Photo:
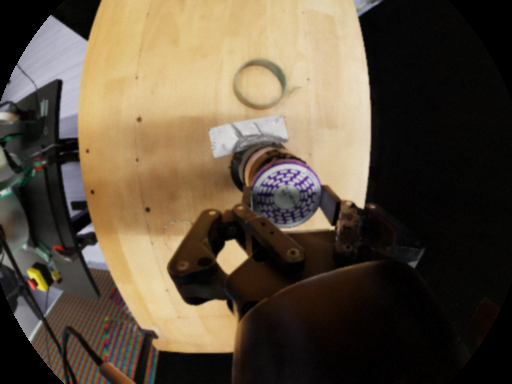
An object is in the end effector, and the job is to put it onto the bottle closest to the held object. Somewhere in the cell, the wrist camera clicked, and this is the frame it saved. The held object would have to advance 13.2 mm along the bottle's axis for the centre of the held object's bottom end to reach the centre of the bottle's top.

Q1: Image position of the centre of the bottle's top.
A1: (288, 186)

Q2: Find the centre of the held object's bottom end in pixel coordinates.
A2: (285, 194)

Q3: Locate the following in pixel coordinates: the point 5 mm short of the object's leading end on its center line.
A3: (286, 196)

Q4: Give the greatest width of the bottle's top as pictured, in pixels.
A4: 60

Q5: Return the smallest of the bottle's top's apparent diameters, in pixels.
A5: 54

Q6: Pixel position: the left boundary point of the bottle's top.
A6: (258, 187)

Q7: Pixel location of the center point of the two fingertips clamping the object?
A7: (285, 192)

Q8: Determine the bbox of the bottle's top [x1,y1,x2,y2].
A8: [258, 156, 315, 214]

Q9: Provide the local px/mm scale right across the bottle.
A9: 0.9

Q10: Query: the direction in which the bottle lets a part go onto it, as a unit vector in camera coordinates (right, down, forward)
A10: [-0.16, -0.26, 0.95]

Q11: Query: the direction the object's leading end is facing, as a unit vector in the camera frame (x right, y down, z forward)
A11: [-0.02, -0.41, 0.91]

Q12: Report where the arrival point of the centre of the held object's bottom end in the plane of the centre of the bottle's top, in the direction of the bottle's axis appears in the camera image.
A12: (281, 190)

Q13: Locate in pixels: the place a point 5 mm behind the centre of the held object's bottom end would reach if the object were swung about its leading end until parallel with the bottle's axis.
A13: (287, 195)

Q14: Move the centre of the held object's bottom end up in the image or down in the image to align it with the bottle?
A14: up

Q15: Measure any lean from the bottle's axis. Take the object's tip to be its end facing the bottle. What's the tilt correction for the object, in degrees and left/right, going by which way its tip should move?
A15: 8° left

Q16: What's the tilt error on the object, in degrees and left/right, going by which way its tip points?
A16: 8° right

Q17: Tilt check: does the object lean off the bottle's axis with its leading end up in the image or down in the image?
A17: up

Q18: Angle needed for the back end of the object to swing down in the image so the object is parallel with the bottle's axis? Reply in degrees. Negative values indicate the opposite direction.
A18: -9

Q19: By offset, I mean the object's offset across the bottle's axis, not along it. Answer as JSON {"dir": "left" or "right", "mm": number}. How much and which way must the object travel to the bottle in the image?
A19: {"dir": "right", "mm": 7.3}

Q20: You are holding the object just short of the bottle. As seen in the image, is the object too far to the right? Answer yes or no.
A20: No
